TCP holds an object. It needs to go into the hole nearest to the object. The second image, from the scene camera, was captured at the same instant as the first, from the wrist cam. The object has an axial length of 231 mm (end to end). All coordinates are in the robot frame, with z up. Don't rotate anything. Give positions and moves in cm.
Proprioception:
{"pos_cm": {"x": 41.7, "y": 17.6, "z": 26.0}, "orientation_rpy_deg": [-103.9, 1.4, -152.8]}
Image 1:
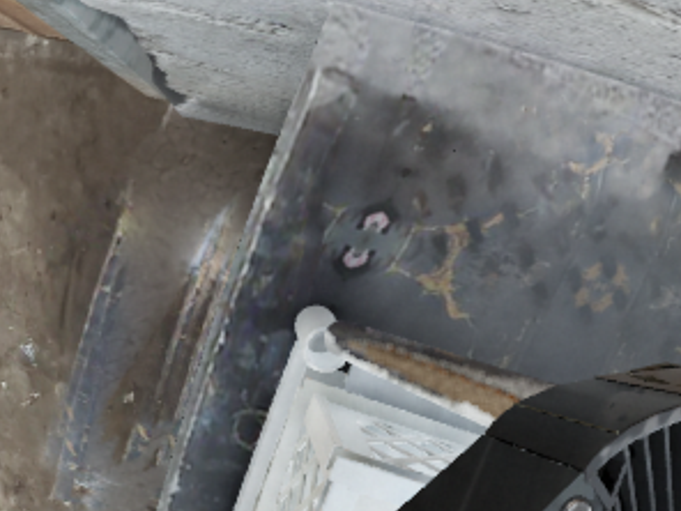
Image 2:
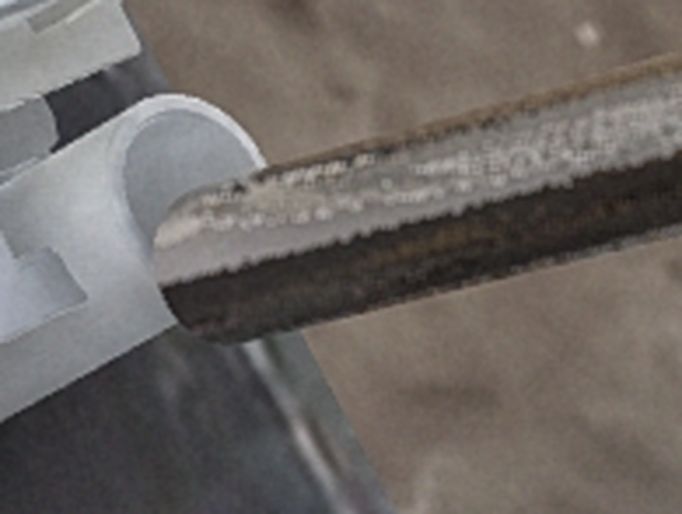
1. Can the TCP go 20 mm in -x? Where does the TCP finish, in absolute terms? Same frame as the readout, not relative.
{"x": 39.7, "y": 17.6, "z": 26.0}
